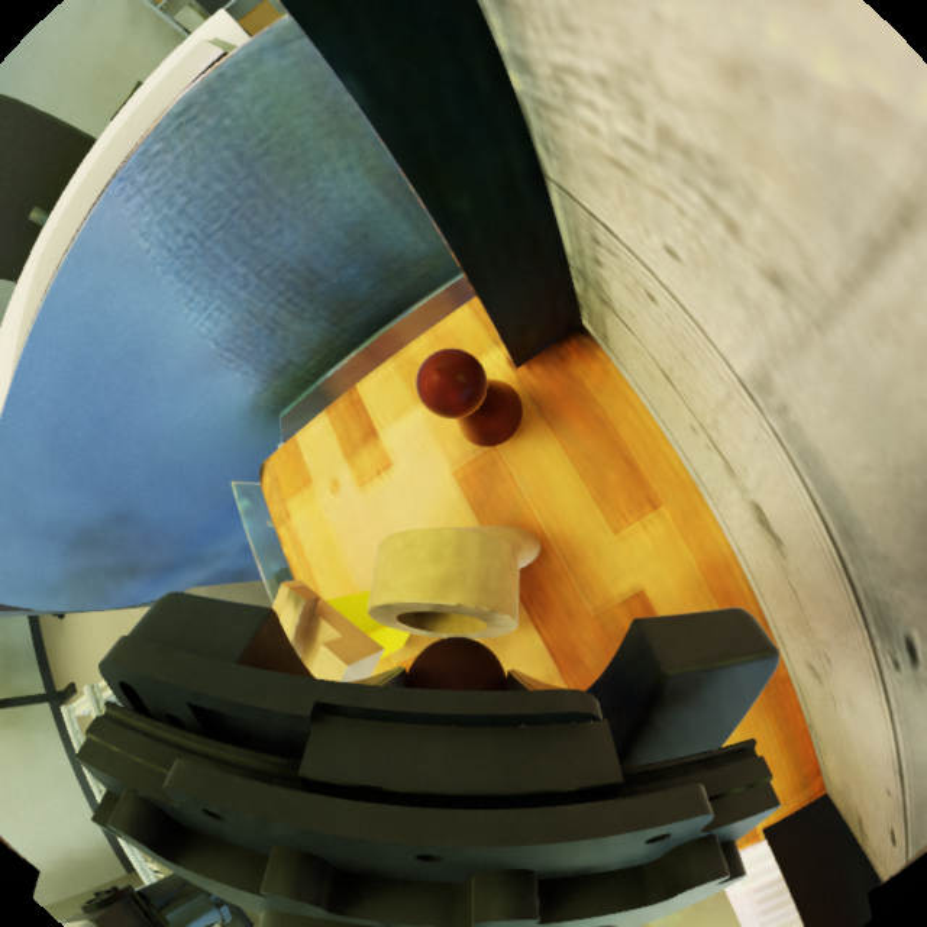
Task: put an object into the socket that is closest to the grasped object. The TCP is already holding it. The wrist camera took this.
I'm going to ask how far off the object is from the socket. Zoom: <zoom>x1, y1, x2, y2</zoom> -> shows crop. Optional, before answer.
<zoom>340, 530, 570, 760</zoom>
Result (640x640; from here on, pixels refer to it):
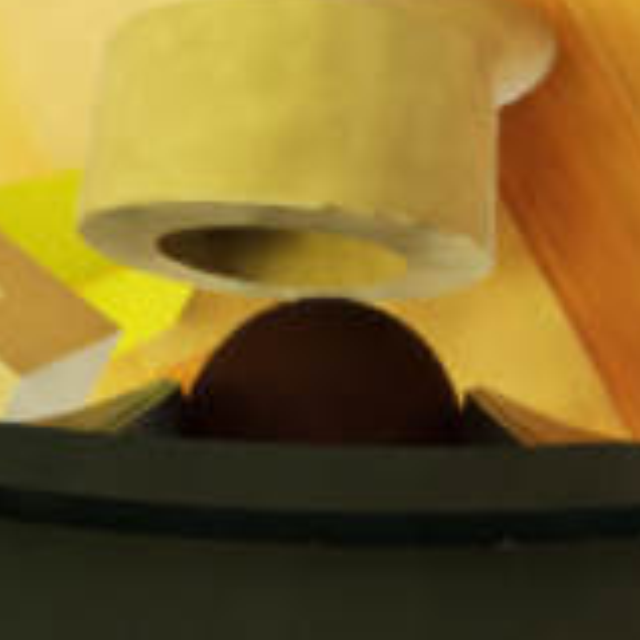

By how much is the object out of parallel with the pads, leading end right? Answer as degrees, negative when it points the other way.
3
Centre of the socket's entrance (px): (282,260)
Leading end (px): (335,298)
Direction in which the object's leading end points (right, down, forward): [0.08, -0.82, 0.57]
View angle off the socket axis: 77°
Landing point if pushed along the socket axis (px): (338,258)
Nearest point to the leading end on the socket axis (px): (278,299)
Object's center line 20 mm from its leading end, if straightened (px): (324,438)
